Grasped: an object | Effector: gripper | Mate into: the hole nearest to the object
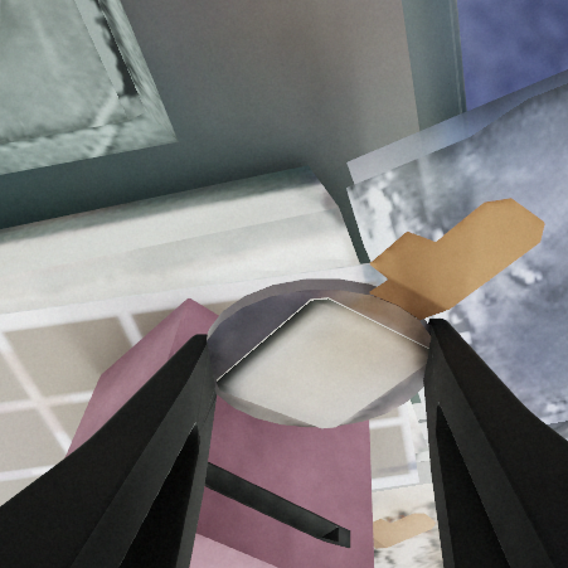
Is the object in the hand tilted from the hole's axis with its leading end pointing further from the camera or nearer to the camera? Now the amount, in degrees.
9.8 deg further

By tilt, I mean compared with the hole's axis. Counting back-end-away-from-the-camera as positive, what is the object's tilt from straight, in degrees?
-9.8 degrees

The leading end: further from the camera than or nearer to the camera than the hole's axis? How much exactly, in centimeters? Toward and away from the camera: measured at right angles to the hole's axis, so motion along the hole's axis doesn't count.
0.80 cm nearer

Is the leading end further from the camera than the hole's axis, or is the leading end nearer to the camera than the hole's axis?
Nearer

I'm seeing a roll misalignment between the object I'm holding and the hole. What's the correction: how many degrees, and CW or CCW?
5.2° CW

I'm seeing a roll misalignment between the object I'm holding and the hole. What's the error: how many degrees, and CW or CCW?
5.2° CCW

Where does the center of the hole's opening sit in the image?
(265, 502)

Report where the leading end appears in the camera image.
(259, 413)

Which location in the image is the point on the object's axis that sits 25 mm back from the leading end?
(335, 352)

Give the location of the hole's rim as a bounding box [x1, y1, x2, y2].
[182, 452, 338, 541]

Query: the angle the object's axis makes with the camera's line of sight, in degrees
39.4

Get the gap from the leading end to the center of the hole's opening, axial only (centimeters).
1.68

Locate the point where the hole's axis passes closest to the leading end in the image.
(320, 464)

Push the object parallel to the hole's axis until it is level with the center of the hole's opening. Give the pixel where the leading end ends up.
(205, 453)
